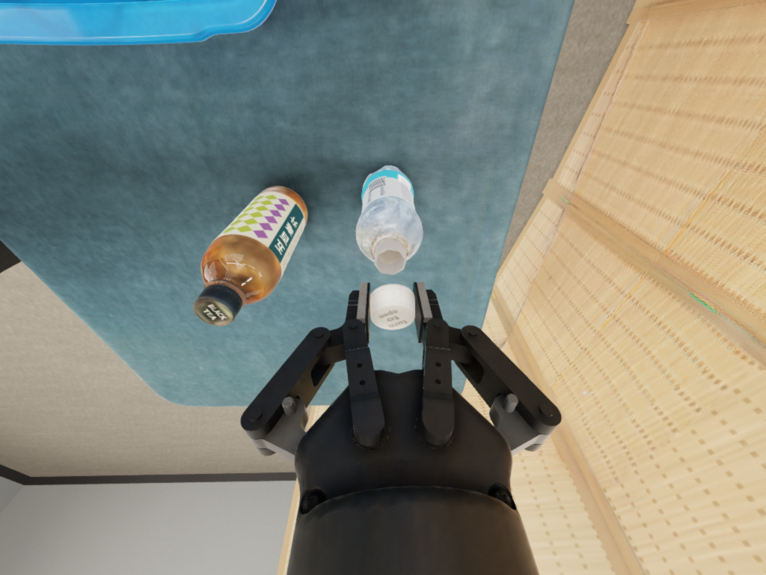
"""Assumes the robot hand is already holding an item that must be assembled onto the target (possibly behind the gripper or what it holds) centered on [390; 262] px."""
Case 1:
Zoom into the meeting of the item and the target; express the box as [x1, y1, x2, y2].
[320, 230, 440, 350]
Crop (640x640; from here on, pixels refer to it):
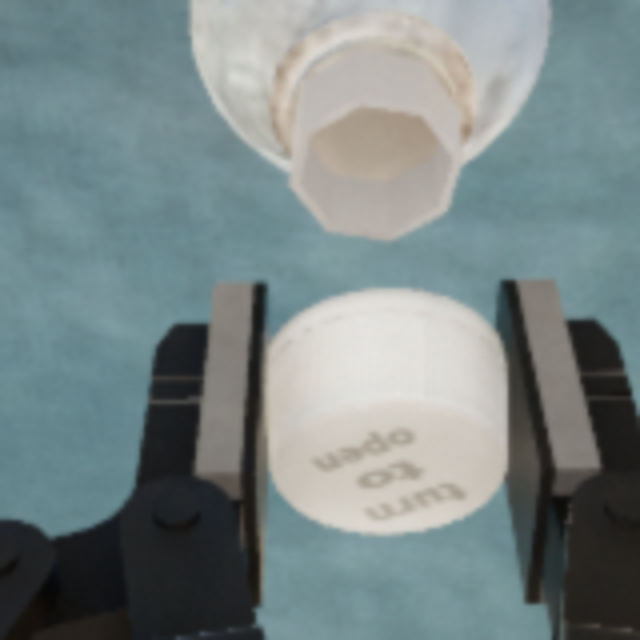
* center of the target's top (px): (375, 173)
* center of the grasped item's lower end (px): (384, 366)
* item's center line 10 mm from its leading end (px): (387, 429)
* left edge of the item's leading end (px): (264, 371)
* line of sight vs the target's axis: 34°
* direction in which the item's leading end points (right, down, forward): [-0.02, -0.76, 0.65]
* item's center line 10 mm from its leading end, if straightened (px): (386, 419)
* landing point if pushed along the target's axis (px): (377, 204)
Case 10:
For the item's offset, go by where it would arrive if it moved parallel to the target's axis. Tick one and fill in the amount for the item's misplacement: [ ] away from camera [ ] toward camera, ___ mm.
Away from camera, 5.6 mm
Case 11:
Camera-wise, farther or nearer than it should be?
Farther
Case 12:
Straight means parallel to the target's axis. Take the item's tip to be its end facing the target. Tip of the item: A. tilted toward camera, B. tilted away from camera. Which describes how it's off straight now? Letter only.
A
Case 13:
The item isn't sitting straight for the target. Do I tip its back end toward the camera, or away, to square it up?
Toward
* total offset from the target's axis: 5.6 mm
